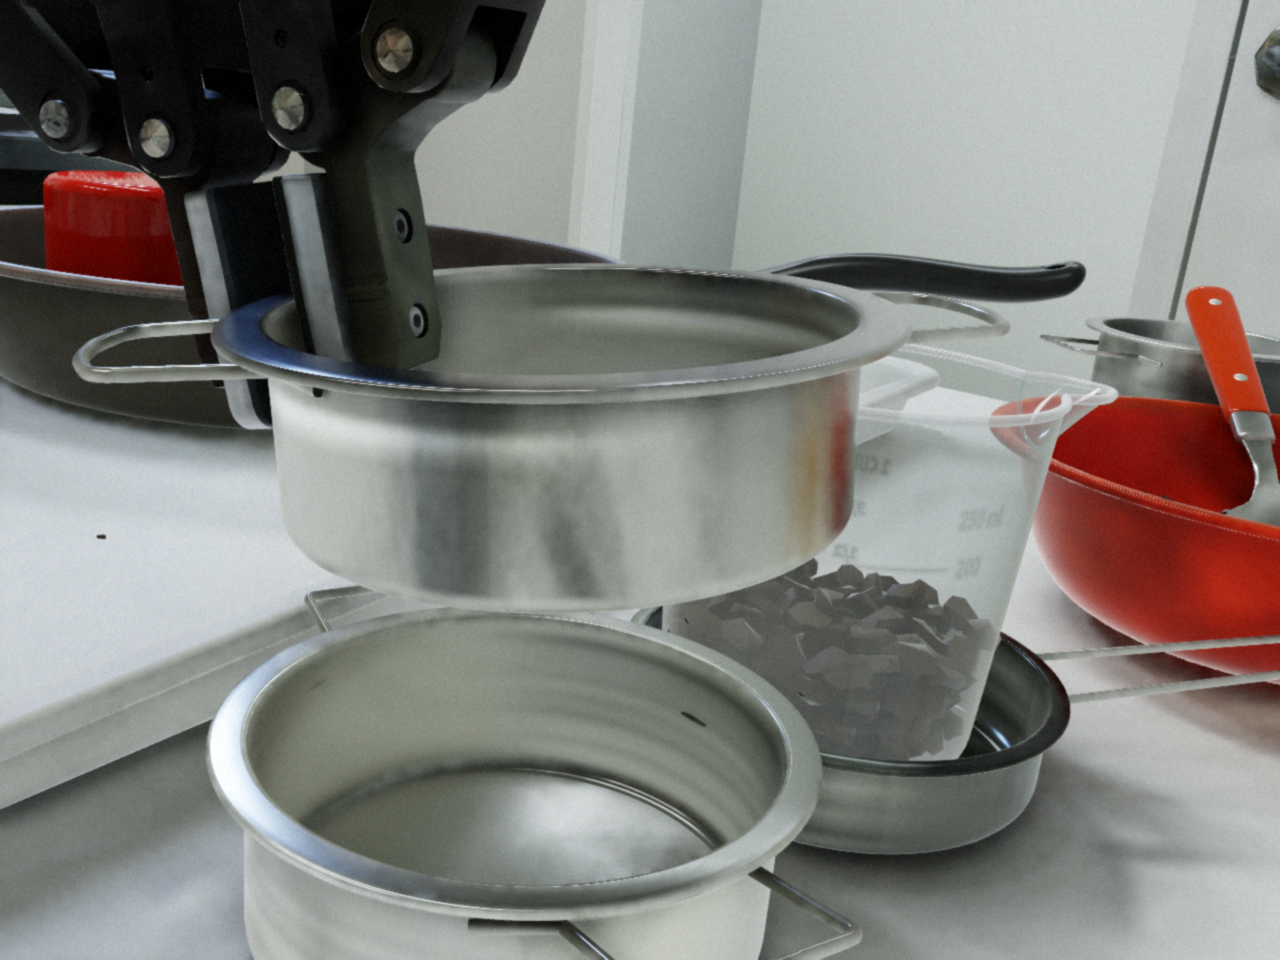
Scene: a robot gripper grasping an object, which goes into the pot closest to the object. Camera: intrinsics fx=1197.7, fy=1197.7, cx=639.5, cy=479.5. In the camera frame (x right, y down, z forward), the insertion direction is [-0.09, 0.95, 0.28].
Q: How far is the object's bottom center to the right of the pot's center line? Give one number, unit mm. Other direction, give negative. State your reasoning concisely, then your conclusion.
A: Bottom at (571, 504), pot at (523, 721)
Gap along the axis ≈ 38.9 mm
Pushed straight in, it lands at (552, 731)
Its miss has a component of 29.7 px to the right
Scale that way ≈ 6.13 px/mm
Offset = 29.7 / 6.13 = 4.8 mm
So: 4.8

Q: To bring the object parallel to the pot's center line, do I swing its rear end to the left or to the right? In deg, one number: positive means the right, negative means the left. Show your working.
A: Bottom at (571, 504)
30 mm back along its center line: (567, 310)
If it were straight, that would be at (587, 310)
The difference has a component of 20.2 px to the left
At about 6.87 px/mm, that's 20.2 / 6.87 = 2.9 mm
Its rear end leans asin(2.9 / 30) = 6° that way, so its bottom points to the right
So: 6

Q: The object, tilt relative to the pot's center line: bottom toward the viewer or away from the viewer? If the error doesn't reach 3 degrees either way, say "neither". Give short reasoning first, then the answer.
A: If it were straight, the object would be seen about 72° from end-on
It's seen about 71° from end-on
Its rear end leans 72 - 71 = 1° toward the viewer, so its bottom points away from the viewer
So: neither

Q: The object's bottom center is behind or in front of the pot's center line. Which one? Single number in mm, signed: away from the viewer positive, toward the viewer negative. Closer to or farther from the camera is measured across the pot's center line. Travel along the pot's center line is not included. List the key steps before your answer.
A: Bottom at (571, 504), pot at (523, 721)
Gap along the axis ≈ 38.9 mm
Pushed straight in, it lands at (552, 731)
Its miss has a component of 8.6 px toward the viewer
Scale that way ≈ 2.98 px/mm
Offset = 8.6 / 2.98 = 2.9 mm
So: -2.9
